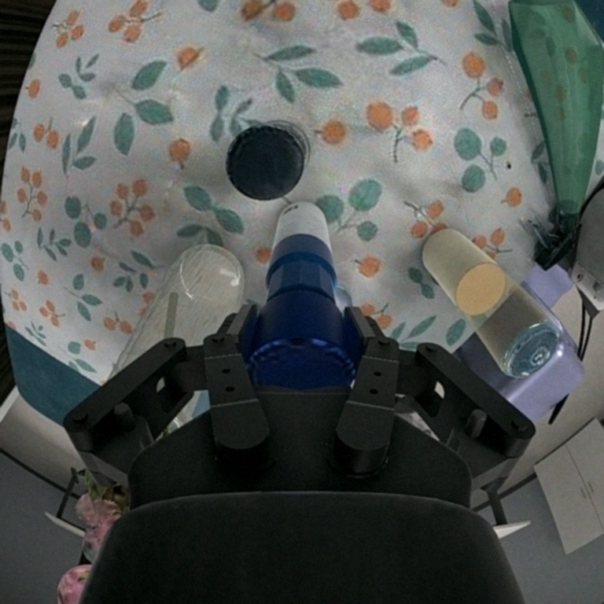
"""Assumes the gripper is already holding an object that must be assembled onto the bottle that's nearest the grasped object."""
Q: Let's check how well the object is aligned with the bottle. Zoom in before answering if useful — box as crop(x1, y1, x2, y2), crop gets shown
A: crop(220, 230, 370, 380)
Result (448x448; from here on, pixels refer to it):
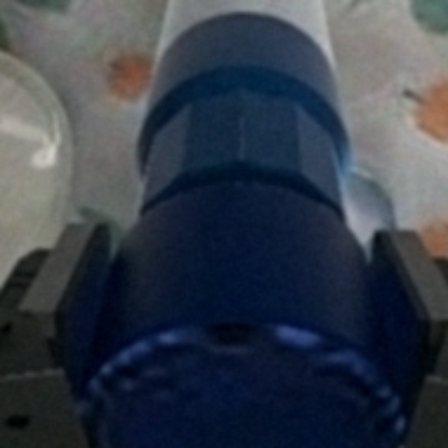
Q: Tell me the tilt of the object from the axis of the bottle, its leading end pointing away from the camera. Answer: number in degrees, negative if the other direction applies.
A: -4
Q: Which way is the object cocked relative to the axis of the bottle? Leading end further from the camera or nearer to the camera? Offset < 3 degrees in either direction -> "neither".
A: Nearer
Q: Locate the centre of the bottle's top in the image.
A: (241, 257)
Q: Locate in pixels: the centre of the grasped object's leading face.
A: (240, 289)
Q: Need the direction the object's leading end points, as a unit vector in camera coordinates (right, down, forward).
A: [0.00, -0.60, 0.80]
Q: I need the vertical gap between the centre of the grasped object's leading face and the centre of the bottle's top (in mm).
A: 9 mm
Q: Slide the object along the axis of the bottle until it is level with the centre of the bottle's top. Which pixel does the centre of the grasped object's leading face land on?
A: (241, 258)
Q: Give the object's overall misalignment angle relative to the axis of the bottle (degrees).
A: 4 degrees
